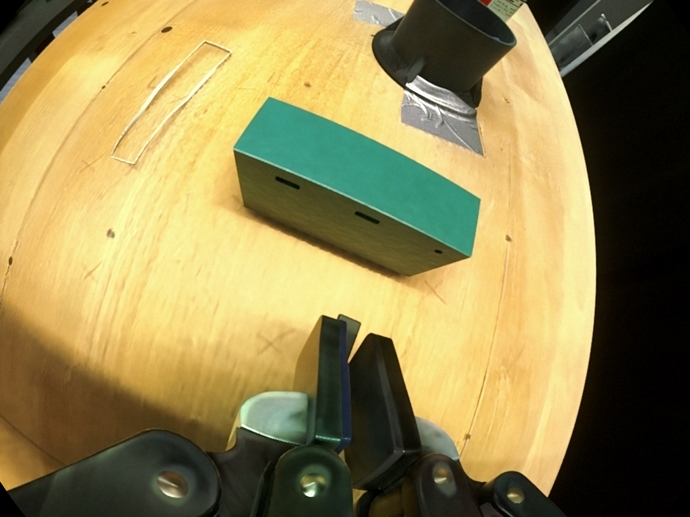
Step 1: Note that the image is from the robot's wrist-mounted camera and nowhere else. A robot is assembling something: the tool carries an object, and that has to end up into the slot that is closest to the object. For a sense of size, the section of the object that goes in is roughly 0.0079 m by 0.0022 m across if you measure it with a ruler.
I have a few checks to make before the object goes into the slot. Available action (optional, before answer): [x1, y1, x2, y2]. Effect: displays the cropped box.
[290, 160, 470, 340]
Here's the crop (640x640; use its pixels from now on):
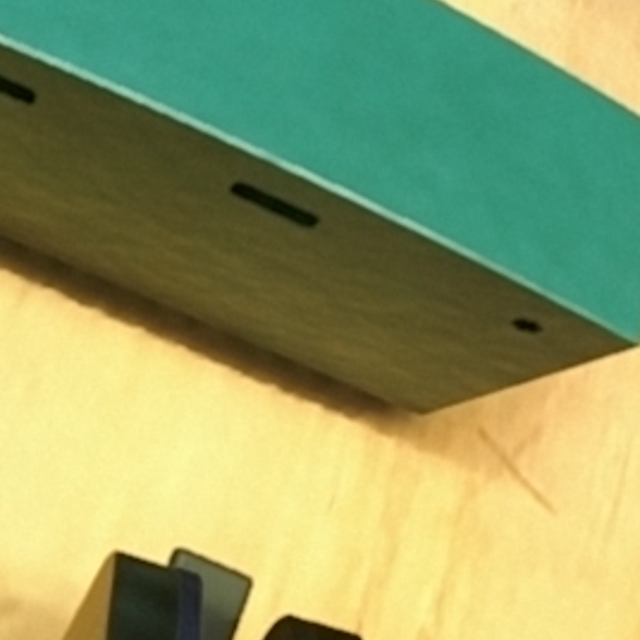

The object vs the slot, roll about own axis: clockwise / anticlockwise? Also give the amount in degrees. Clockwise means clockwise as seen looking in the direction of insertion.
clockwise, 7 degrees

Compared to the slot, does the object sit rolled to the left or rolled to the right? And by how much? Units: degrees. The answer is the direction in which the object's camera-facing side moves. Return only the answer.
right, 7 degrees

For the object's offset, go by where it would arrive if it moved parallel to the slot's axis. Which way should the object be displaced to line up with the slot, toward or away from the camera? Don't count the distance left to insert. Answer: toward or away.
away

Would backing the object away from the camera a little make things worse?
No

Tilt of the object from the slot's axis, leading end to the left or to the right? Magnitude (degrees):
right, 1 degree

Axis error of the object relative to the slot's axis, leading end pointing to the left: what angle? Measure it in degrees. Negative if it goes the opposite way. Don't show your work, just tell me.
-1
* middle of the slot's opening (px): (274, 205)
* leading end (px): (215, 560)
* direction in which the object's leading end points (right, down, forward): [0.34, -0.89, 0.29]
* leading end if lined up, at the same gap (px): (153, 541)
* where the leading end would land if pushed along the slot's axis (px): (333, 215)
